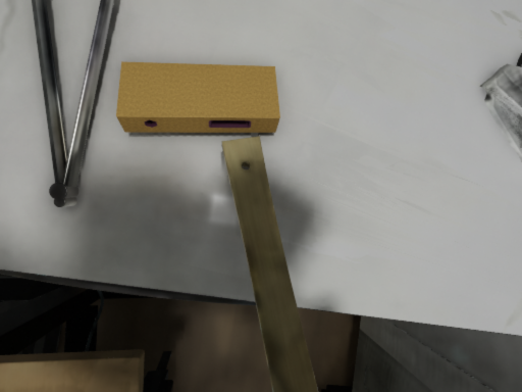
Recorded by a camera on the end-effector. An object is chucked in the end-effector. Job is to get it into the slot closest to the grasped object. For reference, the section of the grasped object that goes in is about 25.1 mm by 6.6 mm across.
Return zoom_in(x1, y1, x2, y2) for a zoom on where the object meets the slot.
zoom_in(80, 30, 330, 280)
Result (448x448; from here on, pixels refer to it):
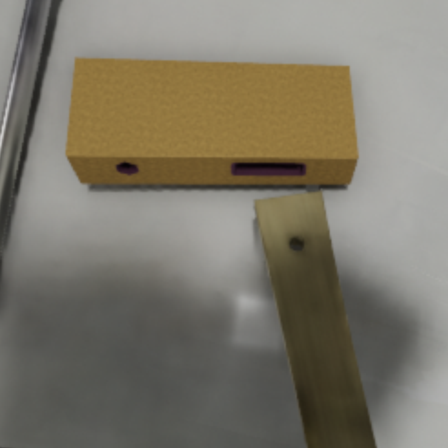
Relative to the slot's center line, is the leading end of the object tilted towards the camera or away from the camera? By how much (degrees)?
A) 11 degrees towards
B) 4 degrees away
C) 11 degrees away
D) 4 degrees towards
B
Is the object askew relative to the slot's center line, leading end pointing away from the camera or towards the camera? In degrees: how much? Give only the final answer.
Away, 4 degrees
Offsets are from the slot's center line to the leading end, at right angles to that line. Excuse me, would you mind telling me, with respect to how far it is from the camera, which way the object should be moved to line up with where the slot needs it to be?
Farther from the camera
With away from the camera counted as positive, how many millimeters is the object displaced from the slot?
-10.2 mm
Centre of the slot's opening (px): (268, 169)
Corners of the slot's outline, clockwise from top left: (233, 163), (303, 163), (302, 175), (234, 175)
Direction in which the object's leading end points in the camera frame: [-0.21, -0.90, 0.39]
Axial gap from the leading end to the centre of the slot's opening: 18.7 mm
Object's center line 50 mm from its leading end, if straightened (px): (294, 331)
